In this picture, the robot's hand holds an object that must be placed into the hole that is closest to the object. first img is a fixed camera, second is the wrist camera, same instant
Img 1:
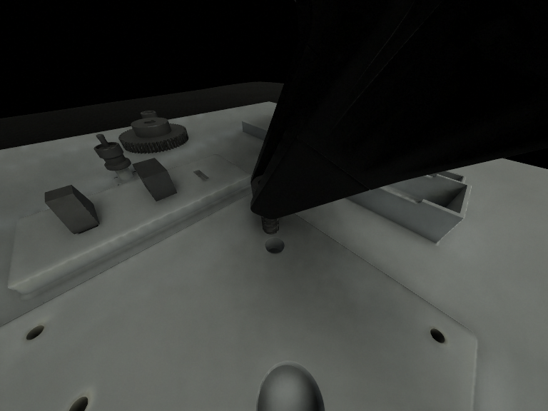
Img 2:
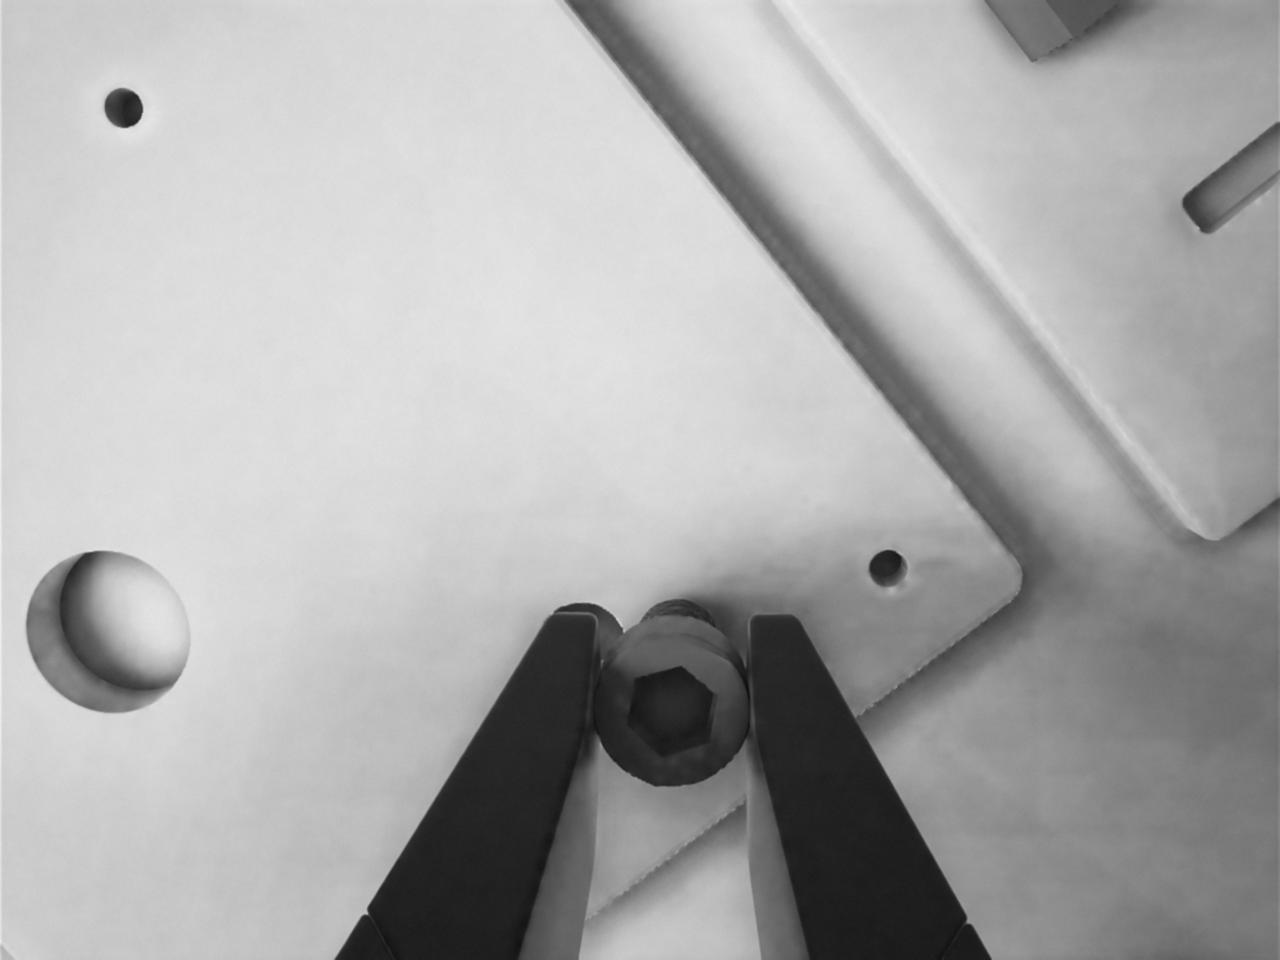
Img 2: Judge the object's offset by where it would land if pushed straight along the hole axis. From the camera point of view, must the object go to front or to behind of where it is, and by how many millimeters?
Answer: To behind, 3.1 mm

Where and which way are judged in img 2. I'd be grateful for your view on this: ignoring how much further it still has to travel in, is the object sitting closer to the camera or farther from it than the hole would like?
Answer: closer

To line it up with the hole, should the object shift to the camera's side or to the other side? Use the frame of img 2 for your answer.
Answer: the other side

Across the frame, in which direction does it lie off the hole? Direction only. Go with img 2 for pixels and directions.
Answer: right

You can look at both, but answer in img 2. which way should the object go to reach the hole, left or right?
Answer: left

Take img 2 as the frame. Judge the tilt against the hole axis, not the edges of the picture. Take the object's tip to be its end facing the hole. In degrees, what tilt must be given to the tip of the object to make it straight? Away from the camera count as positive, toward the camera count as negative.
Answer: -4°
